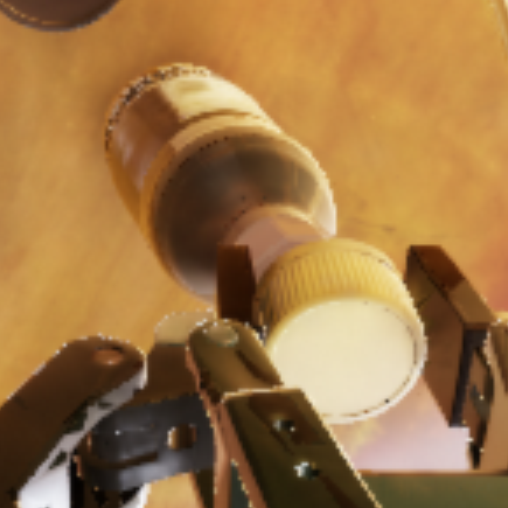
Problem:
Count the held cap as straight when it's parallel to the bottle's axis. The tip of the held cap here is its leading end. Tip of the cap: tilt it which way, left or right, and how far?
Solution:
9° to the left
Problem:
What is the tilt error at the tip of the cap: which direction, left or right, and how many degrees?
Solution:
Right, 9°
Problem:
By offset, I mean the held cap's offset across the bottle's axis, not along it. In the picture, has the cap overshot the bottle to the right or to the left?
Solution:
It has overshot to the right.
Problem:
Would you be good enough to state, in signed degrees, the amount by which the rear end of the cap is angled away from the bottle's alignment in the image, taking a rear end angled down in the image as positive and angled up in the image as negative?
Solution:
+12°
